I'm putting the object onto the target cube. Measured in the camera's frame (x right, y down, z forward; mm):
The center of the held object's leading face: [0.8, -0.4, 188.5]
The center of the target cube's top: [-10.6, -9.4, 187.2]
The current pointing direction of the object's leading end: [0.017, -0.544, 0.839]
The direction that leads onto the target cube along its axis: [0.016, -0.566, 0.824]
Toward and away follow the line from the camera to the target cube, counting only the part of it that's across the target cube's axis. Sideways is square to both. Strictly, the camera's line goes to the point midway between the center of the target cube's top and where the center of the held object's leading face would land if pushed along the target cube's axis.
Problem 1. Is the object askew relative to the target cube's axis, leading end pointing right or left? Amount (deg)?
0°
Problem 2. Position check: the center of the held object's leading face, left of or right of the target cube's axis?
right
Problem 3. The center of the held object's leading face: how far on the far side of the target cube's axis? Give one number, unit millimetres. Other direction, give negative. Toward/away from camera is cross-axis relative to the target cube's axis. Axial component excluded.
7.3
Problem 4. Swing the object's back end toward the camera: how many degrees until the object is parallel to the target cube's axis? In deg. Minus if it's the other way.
-1
